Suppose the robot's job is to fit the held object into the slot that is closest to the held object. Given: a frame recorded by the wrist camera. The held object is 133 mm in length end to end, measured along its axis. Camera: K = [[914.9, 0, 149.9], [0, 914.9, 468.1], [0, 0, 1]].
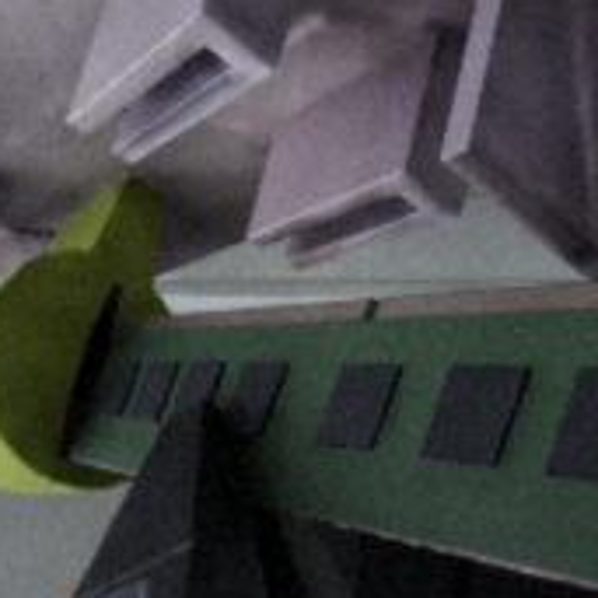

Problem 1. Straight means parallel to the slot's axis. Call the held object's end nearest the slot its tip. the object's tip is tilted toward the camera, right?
no
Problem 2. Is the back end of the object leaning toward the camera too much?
Yes
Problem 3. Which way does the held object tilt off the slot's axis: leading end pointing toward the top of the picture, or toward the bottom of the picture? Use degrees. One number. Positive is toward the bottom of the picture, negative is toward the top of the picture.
-8
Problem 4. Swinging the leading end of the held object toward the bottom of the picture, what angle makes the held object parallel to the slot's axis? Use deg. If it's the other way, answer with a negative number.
8
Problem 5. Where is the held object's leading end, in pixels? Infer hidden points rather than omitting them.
[98, 389]
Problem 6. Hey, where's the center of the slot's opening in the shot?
[90, 369]
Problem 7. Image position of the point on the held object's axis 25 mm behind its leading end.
[160, 393]
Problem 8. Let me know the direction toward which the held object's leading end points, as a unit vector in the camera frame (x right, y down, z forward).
[-0.48, -0.11, 0.87]
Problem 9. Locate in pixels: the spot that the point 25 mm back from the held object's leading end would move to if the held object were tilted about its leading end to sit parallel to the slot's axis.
[168, 371]
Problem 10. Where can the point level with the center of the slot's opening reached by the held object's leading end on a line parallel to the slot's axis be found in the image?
[87, 391]
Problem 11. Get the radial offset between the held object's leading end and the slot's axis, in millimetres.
4.7 mm
